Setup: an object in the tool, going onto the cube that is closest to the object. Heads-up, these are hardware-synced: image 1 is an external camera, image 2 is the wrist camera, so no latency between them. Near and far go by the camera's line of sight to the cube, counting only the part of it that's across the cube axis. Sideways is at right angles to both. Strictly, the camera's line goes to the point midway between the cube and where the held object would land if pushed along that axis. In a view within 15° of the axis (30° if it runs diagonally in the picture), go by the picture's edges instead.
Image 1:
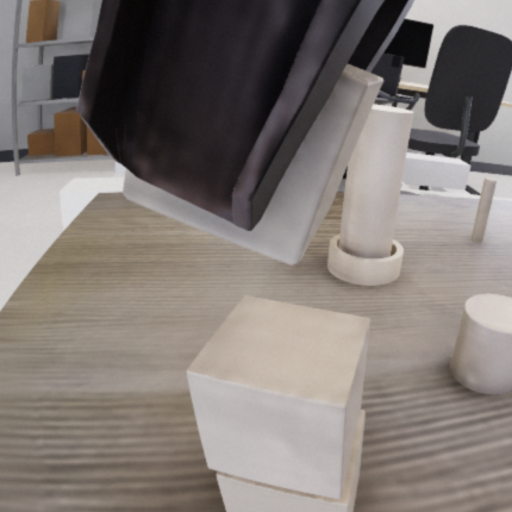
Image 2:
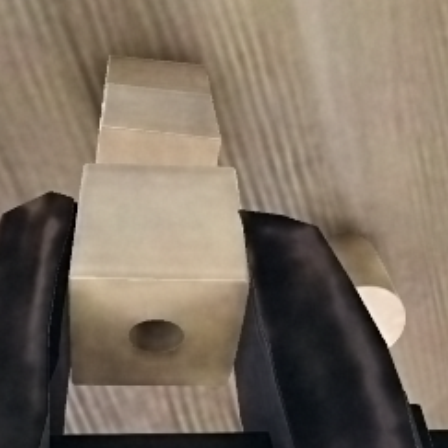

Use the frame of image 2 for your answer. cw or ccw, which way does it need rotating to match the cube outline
cw

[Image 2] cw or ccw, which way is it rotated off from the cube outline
ccw

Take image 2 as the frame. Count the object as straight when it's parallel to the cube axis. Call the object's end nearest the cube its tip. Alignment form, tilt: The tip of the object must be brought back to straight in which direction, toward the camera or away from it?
The tip must be brought back 14.0° away from the camera.

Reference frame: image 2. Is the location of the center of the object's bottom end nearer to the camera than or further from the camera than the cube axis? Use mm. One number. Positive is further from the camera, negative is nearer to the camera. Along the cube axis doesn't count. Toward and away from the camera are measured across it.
-9.7

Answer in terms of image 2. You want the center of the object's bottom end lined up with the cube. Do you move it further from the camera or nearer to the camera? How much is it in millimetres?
further, 9.7 mm

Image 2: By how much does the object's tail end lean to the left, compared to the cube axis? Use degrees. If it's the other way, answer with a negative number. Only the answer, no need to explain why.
1.2
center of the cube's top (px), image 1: (285, 341)
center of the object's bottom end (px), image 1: (235, 201)
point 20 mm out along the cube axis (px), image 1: (287, 247)
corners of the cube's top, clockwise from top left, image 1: (243, 292), (372, 316), (348, 406), (183, 369)
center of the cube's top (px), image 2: (153, 188)
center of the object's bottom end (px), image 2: (155, 216)
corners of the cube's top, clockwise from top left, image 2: (100, 126), (222, 138), (203, 245), (87, 235)
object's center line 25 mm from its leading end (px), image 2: (154, 324)
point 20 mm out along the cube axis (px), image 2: (154, 235)
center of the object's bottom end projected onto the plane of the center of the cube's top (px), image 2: (153, 152)
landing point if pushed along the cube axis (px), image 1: (238, 335)
